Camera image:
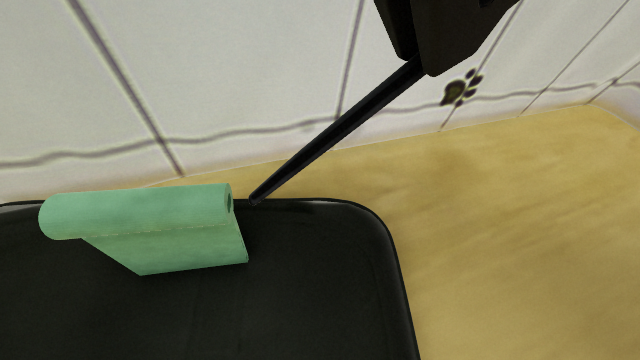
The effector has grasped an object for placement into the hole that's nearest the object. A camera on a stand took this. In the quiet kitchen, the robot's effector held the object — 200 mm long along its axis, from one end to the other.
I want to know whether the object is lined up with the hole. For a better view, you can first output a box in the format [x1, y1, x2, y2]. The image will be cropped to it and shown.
[170, 120, 300, 250]
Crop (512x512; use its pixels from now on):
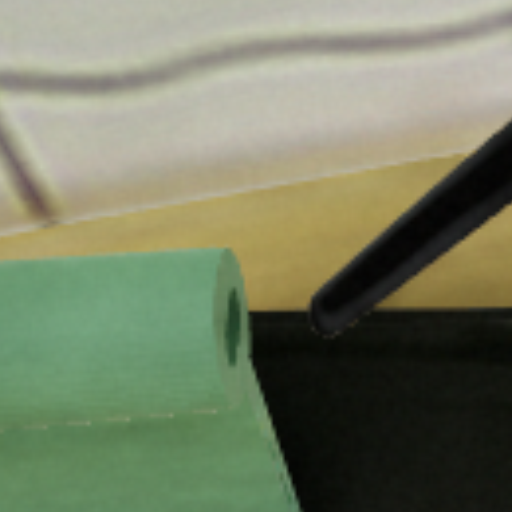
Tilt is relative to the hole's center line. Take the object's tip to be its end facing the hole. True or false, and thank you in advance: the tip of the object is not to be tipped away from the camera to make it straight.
True
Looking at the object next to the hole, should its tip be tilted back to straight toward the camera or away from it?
Its tip should be tilted back toward the camera.
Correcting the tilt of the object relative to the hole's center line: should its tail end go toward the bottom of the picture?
Yes
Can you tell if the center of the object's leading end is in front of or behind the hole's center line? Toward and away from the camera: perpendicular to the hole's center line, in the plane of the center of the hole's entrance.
In front
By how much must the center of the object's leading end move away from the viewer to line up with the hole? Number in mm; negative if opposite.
5.0
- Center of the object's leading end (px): (313,323)
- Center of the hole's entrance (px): (233,327)
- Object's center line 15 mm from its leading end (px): (458,208)
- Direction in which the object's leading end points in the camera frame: [-0.79, 0.60, 0.15]
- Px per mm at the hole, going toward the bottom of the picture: 12.1
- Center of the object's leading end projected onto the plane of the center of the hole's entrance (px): (219,331)
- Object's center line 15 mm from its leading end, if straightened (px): (503,308)
